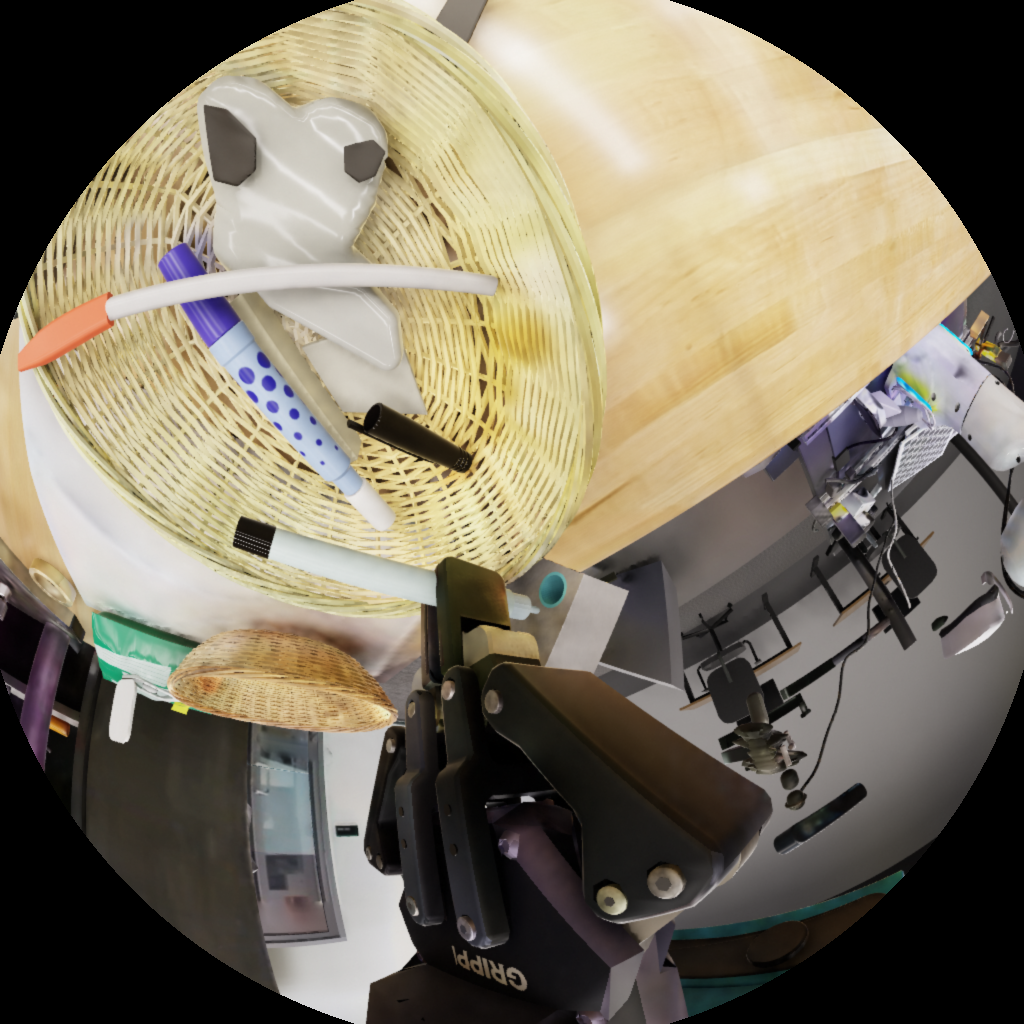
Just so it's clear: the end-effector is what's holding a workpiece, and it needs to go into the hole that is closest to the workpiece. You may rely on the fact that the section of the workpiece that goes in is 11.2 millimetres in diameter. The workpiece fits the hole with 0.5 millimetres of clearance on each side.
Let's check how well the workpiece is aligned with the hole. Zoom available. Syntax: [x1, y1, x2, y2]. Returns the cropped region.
[460, 530, 600, 670]
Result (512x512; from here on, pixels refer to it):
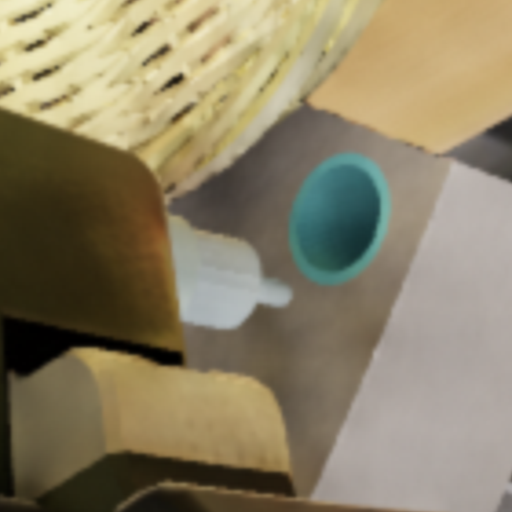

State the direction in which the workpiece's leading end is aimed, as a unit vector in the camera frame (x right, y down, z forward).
[0.78, 0.31, 0.55]

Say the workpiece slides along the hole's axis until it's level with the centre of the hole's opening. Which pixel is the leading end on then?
(317, 302)

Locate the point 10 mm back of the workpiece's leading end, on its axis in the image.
(216, 281)

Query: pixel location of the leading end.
(288, 295)

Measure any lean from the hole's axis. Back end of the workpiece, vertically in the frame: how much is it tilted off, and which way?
3°, down

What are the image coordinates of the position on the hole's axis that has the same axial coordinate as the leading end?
(310, 209)

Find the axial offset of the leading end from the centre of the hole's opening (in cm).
0.44

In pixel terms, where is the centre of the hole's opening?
(337, 218)

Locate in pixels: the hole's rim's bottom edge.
(322, 271)
